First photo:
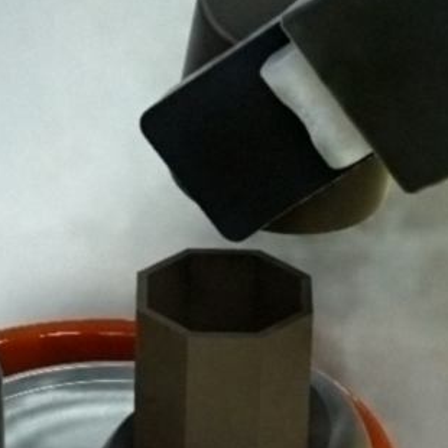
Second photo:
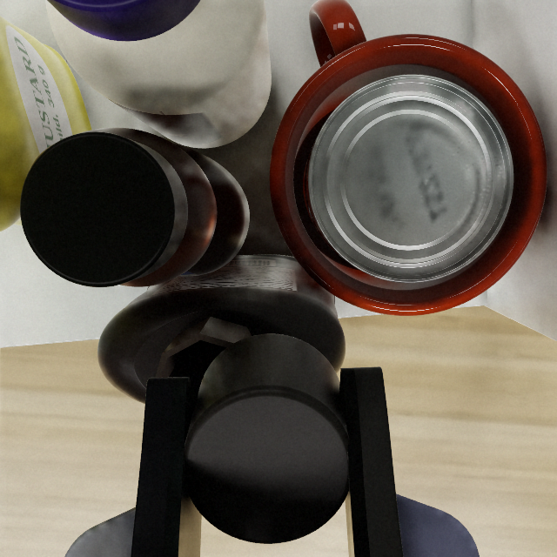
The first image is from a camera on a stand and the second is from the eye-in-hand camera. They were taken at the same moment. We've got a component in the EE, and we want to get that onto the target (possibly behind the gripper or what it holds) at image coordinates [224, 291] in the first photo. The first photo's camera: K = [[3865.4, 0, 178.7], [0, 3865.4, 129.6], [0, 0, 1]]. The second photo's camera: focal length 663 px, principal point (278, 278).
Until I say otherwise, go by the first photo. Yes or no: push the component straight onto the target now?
No. Swing the component's tail end 7° left and 4° farther from the camera, pivoting on its leading end. Shift the component 6.6 mm left and 12.9 mm closer to the camera. Then guide it straight on.
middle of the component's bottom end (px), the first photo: (276, 173)
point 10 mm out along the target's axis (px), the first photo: (226, 226)
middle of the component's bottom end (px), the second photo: (270, 402)
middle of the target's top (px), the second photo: (206, 388)
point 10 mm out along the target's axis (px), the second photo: (201, 401)
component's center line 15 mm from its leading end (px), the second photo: (269, 436)
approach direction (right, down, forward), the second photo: [0.00, -0.10, 0.99]
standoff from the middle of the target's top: 11.1 mm
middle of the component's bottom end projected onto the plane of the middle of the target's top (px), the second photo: (271, 388)
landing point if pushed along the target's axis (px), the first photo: (274, 245)
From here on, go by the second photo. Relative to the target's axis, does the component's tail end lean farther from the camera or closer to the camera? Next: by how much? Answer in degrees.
7° farther
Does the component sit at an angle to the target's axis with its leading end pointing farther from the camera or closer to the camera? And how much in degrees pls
7° closer
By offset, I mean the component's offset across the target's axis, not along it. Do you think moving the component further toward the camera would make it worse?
Yes
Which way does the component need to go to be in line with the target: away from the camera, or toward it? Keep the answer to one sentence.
It needs to go away from the camera.
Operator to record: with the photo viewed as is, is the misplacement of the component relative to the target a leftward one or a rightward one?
Rightward
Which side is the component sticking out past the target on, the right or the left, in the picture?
right
